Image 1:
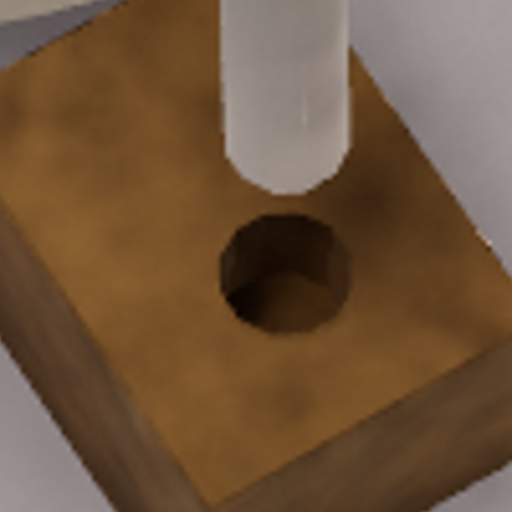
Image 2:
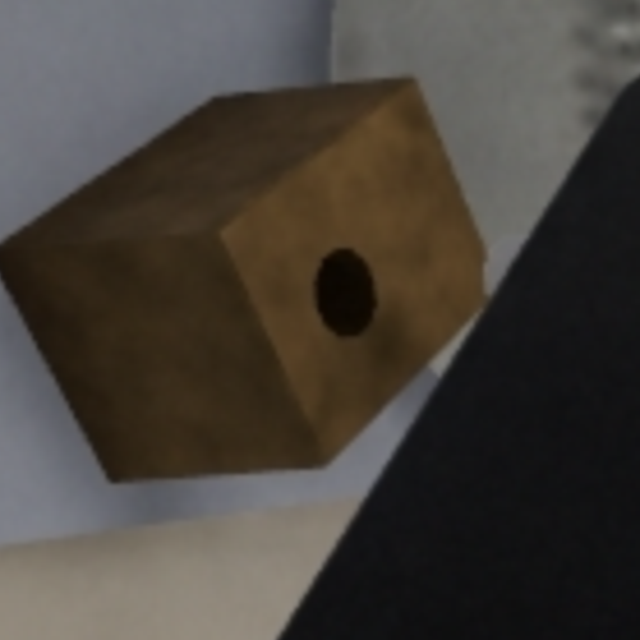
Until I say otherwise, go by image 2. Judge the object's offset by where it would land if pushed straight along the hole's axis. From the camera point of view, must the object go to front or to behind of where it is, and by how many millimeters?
To front, 3 mm
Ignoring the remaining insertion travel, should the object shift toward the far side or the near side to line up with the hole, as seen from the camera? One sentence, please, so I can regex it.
It should shift toward the near side.
